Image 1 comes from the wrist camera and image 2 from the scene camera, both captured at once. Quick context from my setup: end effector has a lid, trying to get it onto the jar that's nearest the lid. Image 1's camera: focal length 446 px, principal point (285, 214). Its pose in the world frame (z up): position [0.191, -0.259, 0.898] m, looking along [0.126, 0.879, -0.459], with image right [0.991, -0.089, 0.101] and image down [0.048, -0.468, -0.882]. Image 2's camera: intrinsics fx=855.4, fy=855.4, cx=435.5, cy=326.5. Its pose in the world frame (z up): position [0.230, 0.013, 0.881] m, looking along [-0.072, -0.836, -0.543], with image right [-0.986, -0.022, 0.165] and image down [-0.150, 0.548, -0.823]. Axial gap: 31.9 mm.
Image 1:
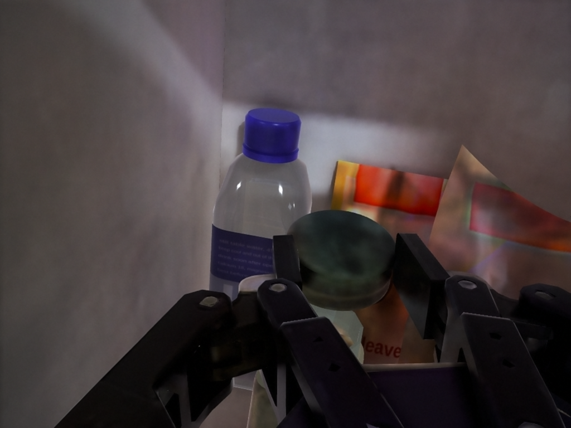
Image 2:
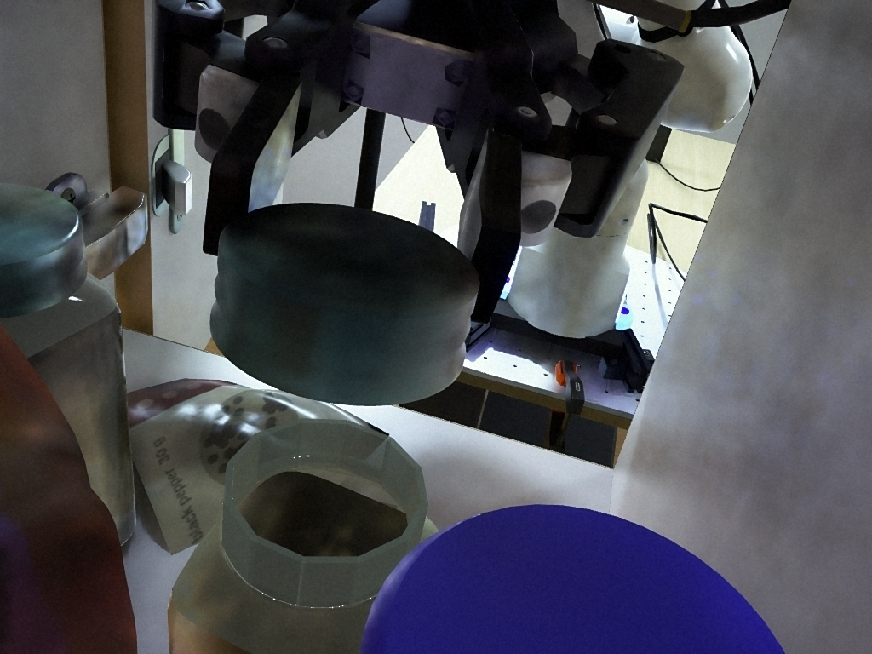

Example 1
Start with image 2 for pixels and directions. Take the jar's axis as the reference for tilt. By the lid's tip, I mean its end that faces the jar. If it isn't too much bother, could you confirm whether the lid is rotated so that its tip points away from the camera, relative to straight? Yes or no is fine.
No

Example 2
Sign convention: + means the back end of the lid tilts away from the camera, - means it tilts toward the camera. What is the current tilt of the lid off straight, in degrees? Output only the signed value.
+6

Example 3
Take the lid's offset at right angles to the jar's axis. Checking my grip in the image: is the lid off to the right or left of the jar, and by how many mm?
Left, 1.1 mm

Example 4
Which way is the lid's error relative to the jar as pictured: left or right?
Left

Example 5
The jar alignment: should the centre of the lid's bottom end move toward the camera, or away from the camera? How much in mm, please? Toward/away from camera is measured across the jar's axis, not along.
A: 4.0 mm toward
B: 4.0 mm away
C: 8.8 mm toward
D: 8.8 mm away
A

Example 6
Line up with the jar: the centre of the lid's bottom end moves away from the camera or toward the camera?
toward

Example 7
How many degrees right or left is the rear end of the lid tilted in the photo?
2° right.
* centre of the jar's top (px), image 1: (320, 323)
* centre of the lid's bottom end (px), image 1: (335, 270)
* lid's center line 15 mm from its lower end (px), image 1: (340, 241)
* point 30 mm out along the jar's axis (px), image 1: (330, 268)
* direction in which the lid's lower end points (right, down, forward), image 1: [-0.07, 0.83, 0.56]
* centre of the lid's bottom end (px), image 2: (340, 335)
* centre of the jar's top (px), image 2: (327, 484)
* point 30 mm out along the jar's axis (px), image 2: (344, 357)
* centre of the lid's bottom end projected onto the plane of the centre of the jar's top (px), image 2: (323, 468)
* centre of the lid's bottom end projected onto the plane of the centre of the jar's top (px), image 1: (324, 329)
